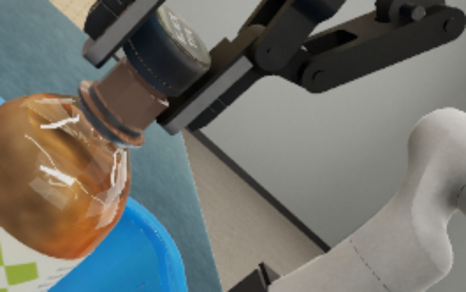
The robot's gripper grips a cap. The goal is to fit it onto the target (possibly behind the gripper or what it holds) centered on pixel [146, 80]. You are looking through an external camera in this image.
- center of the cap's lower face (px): (150, 63)
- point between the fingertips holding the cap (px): (140, 76)
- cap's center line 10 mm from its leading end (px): (171, 45)
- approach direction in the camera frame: [-0.72, 0.67, 0.21]
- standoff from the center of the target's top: 6 mm
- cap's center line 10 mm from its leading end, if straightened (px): (171, 43)
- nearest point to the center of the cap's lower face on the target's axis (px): (158, 69)

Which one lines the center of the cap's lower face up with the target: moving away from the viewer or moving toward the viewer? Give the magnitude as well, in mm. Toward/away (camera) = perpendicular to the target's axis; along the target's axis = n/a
Can't tell exactly from this view: somewhere between 4 mm toward and 8 mm away. I'd look again from closer, or from another side.

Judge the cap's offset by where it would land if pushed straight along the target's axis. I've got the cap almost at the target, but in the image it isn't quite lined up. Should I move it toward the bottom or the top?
bottom

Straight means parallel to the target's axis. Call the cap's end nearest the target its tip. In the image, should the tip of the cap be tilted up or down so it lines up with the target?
down

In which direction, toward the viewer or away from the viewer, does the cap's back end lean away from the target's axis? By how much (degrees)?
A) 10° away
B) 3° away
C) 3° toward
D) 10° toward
D

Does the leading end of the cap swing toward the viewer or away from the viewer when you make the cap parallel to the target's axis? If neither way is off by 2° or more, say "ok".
toward
